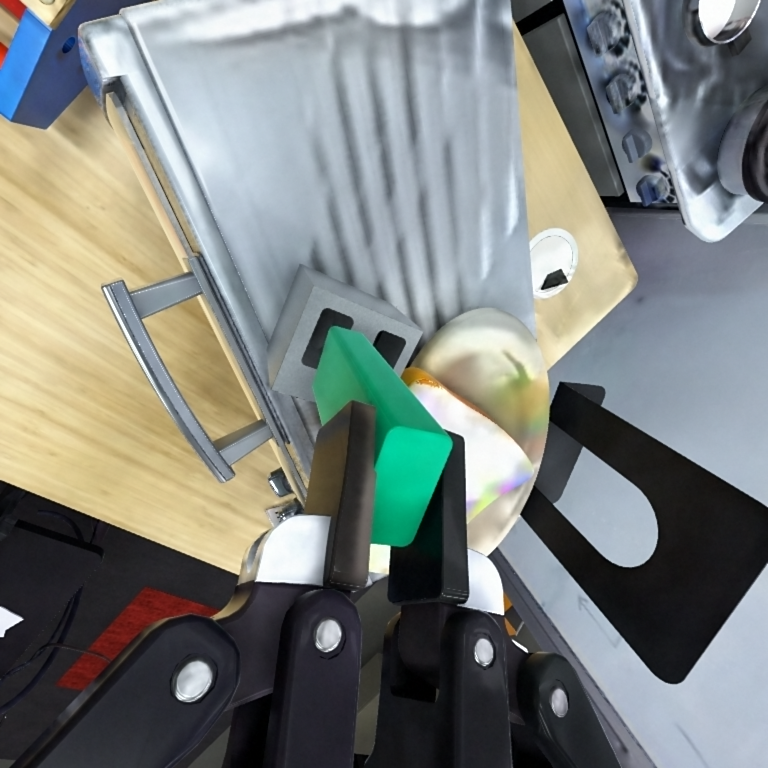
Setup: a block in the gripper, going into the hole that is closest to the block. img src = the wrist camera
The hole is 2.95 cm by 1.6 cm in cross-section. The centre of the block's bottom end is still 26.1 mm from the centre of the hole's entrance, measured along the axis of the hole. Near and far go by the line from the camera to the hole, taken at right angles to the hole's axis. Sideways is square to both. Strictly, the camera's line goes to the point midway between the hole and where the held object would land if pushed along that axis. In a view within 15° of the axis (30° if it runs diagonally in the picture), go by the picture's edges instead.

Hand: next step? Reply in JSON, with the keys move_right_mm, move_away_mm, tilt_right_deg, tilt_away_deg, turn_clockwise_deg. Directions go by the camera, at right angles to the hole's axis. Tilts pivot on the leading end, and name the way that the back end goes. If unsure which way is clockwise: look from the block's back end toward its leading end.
{"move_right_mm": -0.2, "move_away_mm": 0.0, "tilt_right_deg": 0, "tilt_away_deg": 5, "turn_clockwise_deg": 6}
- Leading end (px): (338, 362)
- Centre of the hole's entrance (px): (327, 341)
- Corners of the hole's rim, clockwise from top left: (323, 306), (355, 318), (330, 374), (299, 363)
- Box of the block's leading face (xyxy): [310, 324, 366, 397]
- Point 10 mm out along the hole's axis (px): (331, 348)
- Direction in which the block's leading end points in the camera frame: [-0.25, -0.35, 0.90]
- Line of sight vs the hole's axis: 21°
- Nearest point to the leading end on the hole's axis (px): (337, 362)
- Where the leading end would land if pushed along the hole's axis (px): (327, 341)
